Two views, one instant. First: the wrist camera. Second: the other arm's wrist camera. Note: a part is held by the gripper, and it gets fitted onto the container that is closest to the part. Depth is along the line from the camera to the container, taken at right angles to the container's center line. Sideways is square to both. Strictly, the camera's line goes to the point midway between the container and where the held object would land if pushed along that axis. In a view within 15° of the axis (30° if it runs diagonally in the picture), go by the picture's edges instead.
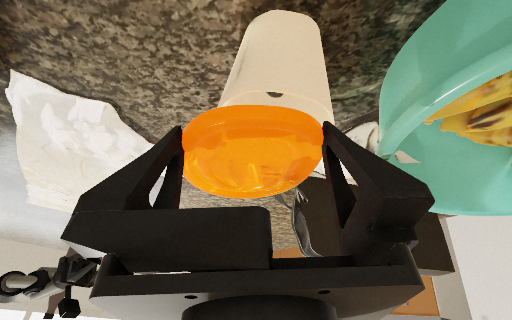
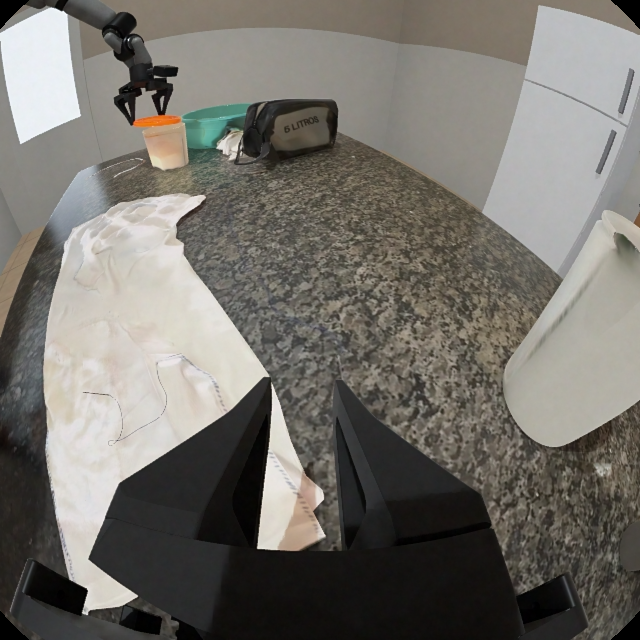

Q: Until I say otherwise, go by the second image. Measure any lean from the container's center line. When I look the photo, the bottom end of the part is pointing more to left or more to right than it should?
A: left

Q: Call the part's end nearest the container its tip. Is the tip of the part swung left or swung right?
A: It's swung left.

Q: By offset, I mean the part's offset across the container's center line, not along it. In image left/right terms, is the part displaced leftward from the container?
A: Yes

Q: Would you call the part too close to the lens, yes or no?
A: Yes

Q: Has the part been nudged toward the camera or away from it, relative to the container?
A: Toward it

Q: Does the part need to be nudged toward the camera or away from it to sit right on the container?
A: Away from it
